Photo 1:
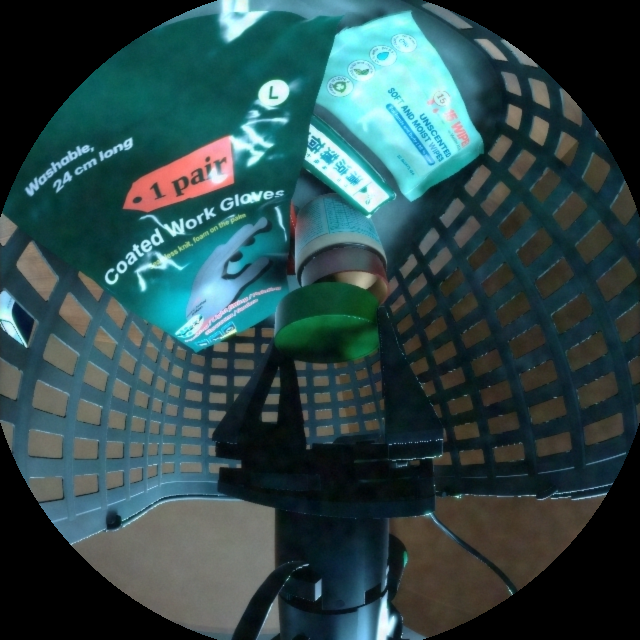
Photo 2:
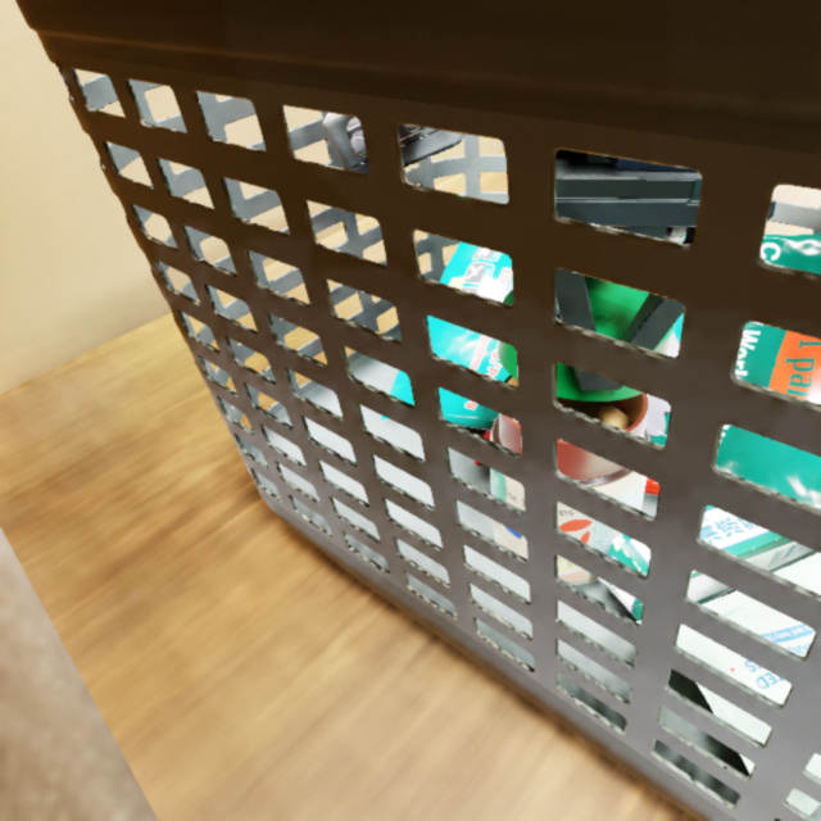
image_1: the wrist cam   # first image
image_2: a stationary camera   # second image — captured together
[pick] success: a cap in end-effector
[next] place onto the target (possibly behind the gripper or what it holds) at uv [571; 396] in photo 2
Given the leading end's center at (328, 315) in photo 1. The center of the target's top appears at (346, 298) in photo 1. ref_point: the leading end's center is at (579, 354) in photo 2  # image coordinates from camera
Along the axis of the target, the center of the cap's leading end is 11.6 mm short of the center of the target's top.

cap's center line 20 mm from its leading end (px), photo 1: (329, 344)
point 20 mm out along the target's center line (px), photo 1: (351, 324)
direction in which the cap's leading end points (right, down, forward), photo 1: [-0.03, -0.86, 0.52]
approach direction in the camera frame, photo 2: [0.09, 0.79, 0.61]
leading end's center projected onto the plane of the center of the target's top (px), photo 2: (577, 377)
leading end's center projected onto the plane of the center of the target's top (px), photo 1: (326, 300)

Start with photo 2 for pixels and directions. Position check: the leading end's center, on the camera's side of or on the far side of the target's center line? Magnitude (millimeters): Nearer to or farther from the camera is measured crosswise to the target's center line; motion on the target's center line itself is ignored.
far side, 14 mm

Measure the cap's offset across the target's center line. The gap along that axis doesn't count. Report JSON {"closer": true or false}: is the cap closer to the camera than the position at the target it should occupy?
{"closer": false}

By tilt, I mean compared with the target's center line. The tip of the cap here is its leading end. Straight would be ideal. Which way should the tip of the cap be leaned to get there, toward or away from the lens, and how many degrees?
Away from the lens, 2.6°

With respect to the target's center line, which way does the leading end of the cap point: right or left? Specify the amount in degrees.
left, 3.9 degrees

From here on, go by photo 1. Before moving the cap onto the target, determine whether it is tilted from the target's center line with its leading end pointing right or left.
right

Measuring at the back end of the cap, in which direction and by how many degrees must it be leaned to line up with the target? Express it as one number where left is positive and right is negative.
-2.9°
